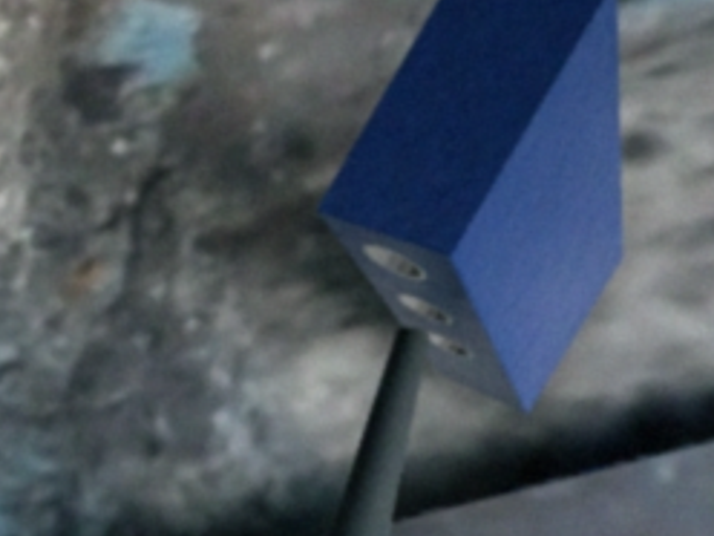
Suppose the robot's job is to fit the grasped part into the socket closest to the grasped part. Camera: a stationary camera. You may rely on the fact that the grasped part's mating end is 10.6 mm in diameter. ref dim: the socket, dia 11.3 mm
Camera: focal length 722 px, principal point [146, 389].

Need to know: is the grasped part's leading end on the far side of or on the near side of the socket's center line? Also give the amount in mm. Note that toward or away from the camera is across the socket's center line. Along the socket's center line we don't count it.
Unclear from this view: somewhere between 6 mm to the near side and 7 mm to the far side. A closer look or another angle would help.
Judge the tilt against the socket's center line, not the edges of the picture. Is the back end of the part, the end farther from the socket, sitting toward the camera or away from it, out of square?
Toward the camera
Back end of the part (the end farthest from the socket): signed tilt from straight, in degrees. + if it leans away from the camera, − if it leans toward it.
-18°
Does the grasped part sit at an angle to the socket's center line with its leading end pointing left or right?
left
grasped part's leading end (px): [413, 335]
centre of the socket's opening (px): [424, 309]
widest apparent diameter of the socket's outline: 51 px
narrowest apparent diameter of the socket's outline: 11 px
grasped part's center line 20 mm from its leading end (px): [392, 412]
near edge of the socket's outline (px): [427, 303]
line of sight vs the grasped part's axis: 62 deg
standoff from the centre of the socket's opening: 6 mm
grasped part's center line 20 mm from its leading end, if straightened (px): [368, 410]
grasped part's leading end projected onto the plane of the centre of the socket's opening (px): [425, 314]
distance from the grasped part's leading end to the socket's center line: 4 mm
